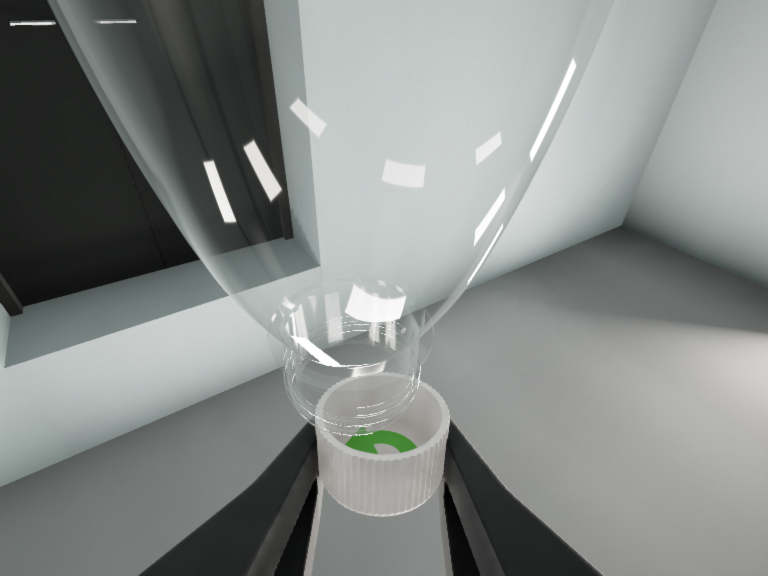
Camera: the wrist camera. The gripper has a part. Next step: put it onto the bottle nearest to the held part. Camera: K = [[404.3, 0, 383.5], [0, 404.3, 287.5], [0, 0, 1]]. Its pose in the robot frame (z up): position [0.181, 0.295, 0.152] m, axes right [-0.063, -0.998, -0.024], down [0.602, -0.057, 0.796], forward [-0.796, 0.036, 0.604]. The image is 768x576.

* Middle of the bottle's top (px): (353, 382)
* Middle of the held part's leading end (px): (382, 409)
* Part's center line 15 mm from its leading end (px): (381, 458)
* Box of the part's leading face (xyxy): [314, 371, 449, 461]
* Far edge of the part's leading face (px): (380, 371)
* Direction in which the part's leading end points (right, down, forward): [0.02, -0.93, -0.37]
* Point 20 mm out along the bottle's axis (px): (355, 434)
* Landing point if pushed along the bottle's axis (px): (383, 386)
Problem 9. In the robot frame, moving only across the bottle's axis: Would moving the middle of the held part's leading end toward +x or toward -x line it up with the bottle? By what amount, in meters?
0.000 m
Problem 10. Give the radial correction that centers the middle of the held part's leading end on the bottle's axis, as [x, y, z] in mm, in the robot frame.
[-0.5, 6.7, 0.0]
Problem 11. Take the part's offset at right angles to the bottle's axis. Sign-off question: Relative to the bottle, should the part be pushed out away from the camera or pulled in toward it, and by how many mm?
Out away from the camera, 1 mm
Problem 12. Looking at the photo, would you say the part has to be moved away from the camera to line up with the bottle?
Yes
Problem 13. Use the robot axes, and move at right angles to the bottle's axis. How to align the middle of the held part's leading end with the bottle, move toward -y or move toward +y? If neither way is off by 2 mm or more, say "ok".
+y
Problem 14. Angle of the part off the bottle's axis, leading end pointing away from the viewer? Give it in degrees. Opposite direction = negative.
15.2
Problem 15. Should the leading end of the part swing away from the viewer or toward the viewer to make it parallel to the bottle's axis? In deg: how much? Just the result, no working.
Toward, 15.2 degrees
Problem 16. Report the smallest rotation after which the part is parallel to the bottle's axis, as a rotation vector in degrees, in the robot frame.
[-1, -15, 0]
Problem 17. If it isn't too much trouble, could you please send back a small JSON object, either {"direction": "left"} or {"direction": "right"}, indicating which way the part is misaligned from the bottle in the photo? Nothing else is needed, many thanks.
{"direction": "right"}
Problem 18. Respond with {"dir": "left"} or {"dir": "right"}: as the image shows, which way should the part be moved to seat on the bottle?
{"dir": "left"}
